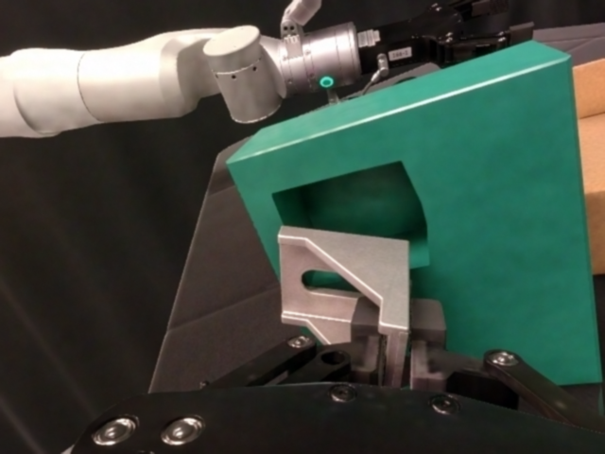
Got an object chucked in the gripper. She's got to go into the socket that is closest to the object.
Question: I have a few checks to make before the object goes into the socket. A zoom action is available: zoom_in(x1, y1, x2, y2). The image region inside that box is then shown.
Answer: zoom_in(190, 94, 550, 454)
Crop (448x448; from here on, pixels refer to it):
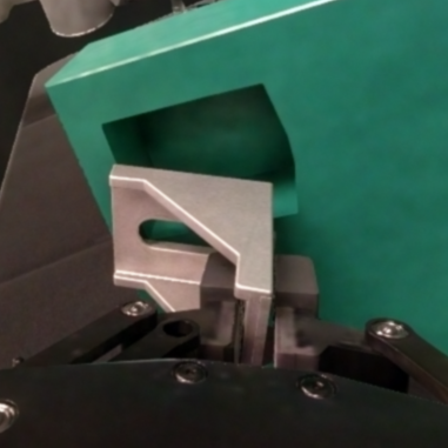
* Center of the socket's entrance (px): (203, 168)
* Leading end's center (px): (192, 224)
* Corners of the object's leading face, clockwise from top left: (125, 204), (263, 220), (260, 245), (126, 228)
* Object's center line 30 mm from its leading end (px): (173, 304)
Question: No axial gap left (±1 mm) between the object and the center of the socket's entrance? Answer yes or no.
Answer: Yes
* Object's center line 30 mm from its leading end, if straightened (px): (173, 303)
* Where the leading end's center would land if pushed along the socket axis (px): (192, 223)
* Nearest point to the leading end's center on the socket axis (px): (203, 169)
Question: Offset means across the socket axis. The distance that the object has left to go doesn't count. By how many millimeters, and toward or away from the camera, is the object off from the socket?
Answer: 17.1 mm away from the camera.
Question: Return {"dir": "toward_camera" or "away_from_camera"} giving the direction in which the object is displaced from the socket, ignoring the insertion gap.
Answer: {"dir": "away_from_camera"}
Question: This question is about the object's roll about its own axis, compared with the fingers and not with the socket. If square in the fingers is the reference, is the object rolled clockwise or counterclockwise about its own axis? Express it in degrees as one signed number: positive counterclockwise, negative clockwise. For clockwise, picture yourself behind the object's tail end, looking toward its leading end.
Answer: -5
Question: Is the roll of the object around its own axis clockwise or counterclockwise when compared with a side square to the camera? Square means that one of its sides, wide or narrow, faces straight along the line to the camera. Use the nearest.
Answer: Counterclockwise
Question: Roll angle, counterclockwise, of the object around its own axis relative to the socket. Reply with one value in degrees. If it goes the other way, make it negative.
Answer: -20
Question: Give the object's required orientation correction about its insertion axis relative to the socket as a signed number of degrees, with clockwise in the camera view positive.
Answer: -20°
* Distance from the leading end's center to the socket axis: 17.1 mm
